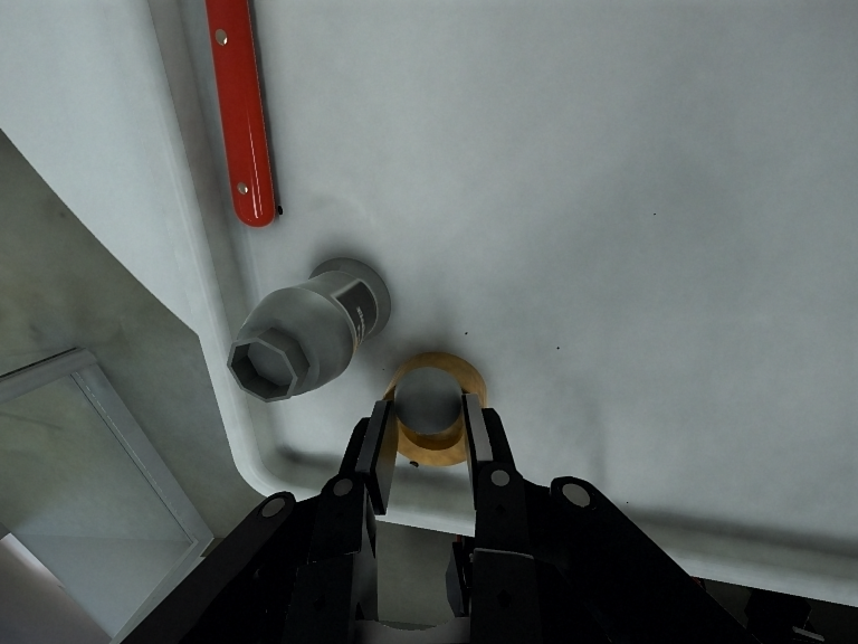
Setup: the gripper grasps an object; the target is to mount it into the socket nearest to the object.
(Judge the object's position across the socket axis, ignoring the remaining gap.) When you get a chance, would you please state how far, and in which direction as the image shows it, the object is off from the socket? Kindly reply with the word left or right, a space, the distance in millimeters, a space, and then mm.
left 4.6 mm
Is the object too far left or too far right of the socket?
left
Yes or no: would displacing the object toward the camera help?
No
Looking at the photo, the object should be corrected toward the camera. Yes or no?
No
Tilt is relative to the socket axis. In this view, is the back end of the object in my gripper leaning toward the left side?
No
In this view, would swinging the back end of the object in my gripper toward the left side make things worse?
No
